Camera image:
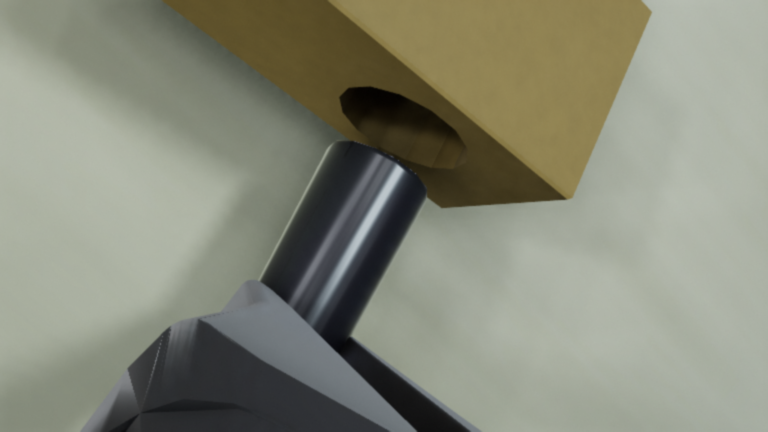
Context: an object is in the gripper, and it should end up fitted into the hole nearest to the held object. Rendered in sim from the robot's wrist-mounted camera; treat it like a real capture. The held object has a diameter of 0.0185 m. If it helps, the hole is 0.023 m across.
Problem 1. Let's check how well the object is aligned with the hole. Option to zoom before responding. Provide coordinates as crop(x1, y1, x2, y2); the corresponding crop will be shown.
crop(250, 30, 560, 340)
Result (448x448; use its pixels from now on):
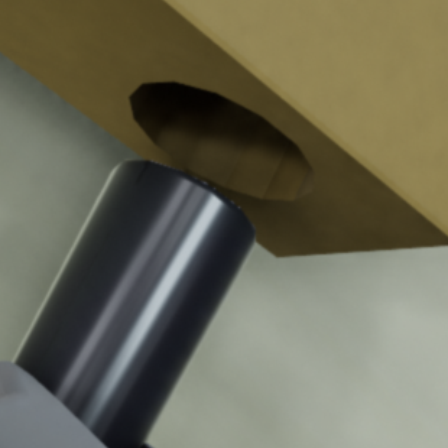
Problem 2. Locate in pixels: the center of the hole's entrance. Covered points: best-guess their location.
(220, 144)
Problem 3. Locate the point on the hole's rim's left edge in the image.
(129, 96)
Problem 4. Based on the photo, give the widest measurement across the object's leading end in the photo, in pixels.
160 px
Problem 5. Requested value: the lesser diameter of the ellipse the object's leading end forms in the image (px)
53 px
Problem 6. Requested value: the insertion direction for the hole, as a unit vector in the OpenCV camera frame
[0.43, -0.85, 0.29]
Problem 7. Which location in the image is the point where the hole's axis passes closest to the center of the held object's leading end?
(197, 188)
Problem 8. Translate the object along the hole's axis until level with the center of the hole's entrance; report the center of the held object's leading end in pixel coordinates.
(208, 160)
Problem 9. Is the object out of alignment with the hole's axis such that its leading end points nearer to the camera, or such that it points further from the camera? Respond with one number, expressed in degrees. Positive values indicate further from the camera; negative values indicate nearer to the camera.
0
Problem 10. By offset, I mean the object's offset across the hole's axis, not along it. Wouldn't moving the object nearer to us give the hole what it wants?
Yes
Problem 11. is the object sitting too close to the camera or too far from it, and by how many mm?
too far from the camera, 5.8 mm
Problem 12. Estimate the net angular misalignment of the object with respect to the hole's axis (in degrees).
1°
